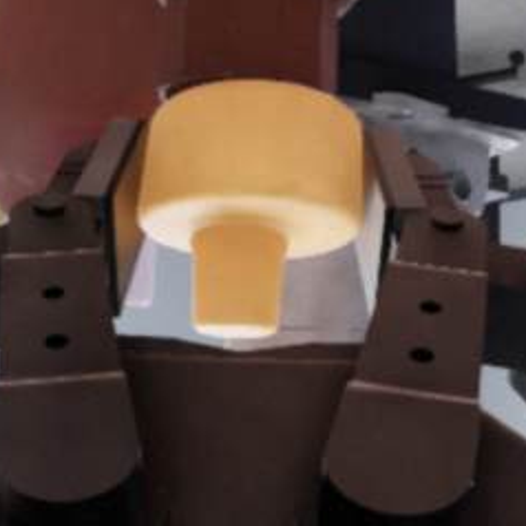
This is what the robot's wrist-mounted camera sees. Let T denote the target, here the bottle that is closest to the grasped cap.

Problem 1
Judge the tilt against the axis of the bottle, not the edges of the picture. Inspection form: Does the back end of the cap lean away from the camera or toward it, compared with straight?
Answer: The back end leans 12° toward the camera.
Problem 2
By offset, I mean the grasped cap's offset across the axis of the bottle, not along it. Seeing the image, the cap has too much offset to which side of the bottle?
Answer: The right
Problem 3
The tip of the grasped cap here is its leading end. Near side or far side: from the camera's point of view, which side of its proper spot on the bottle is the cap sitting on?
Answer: Near side
